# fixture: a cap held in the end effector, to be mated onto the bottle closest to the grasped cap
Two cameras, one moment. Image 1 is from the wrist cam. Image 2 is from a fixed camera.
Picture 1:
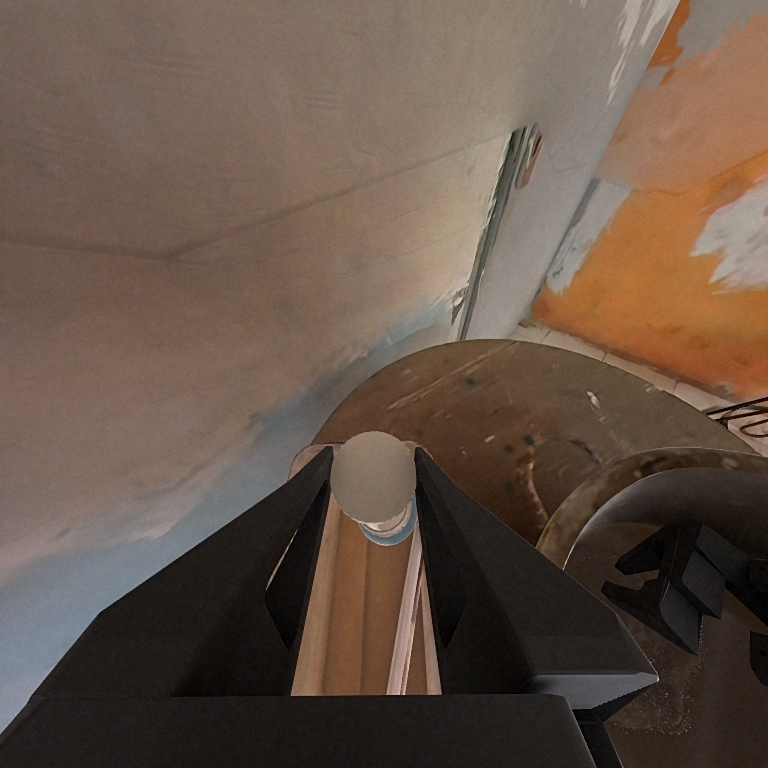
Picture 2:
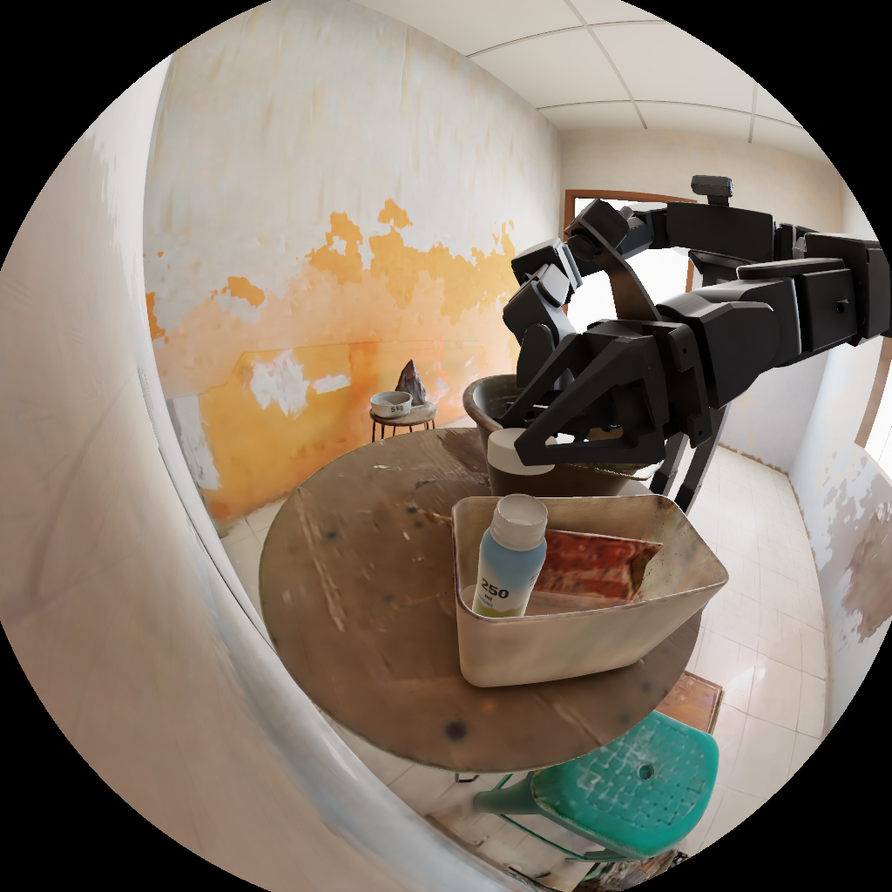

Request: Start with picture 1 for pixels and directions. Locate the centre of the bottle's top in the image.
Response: (381, 501)

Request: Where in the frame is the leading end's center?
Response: (373, 478)

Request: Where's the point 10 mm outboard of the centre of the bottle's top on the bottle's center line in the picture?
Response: (379, 499)

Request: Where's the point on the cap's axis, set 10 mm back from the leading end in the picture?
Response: (373, 473)

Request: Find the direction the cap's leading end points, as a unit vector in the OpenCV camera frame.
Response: [-0.03, 0.57, 0.82]

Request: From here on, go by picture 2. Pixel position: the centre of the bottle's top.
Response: (522, 508)

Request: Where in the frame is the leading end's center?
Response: (521, 460)

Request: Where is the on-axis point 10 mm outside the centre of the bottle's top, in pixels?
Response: (524, 496)

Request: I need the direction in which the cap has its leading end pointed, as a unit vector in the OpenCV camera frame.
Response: [-0.01, 0.93, 0.36]

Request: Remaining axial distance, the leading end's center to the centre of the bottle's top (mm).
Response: 37.3 mm

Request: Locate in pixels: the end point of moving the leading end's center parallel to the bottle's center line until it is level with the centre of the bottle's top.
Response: (512, 508)

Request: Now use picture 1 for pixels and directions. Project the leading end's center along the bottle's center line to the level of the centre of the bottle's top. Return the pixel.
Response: (381, 489)

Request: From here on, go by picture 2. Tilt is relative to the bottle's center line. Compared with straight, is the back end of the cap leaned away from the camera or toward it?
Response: Away from the camera

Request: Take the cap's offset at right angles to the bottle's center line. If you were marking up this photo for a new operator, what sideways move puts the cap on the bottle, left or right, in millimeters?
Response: Right, 6.3 mm

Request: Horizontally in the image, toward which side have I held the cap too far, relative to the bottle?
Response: The left.

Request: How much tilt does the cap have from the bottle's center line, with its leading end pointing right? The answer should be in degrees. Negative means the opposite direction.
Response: 4

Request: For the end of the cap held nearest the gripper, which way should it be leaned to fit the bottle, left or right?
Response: right

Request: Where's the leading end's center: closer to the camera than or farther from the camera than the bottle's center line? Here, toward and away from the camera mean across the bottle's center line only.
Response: Closer
